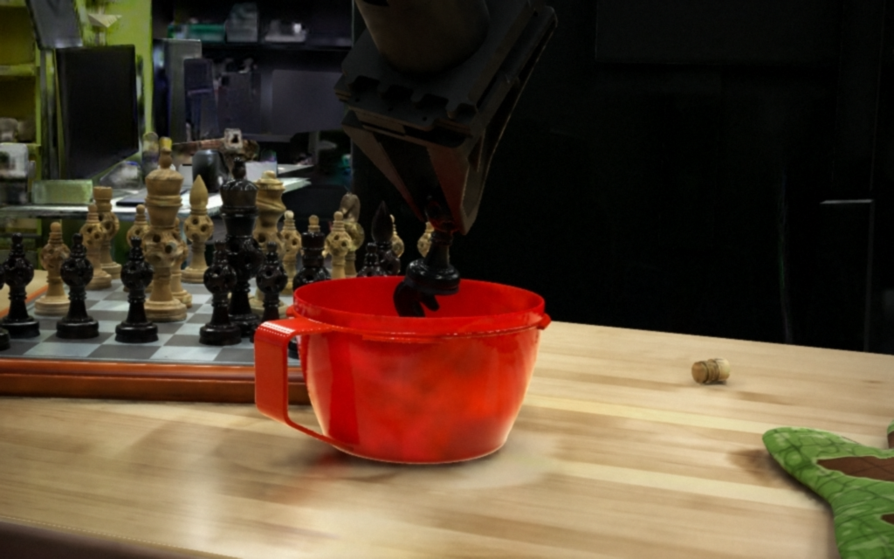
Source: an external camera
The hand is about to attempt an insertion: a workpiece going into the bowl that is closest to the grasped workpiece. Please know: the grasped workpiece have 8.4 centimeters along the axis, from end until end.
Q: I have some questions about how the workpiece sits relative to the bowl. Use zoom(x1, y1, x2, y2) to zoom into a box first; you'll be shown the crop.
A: zoom(230, 60, 680, 510)
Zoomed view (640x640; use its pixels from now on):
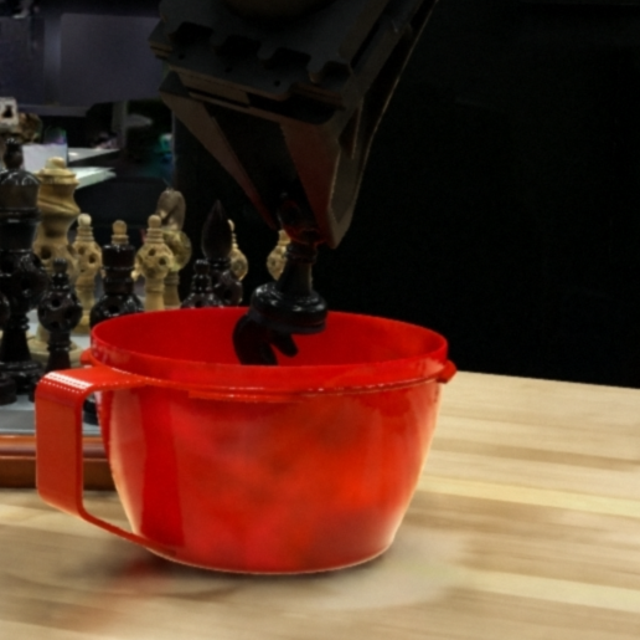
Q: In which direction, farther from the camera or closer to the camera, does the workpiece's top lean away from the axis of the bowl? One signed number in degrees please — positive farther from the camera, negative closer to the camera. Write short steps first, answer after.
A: If it were straight, the workpiece would be seen about 81° from end-on
It's seen about 70° from end-on
Its top leans 81 - 70 = 11° closer to the camera, so its lower end points farther from the camera
Answer: -11
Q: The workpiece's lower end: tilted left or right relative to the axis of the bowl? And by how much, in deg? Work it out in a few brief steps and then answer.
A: Lower end at (286, 320)
30 mm back along its center line: (301, 247)
If it were straight, that would be at (289, 242)
The difference has a component of 12.7 px right
At about 2.61 px/mm, that's 12.7 / 2.61 = 4.9 mm
Its top leans asin(4.9 / 30) = 9° that way, so its lower end points left
Answer: 9 deg left
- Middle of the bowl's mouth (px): (269, 334)
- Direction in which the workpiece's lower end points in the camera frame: [-0.20, 0.92, 0.33]
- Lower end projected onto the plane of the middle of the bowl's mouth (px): (286, 335)
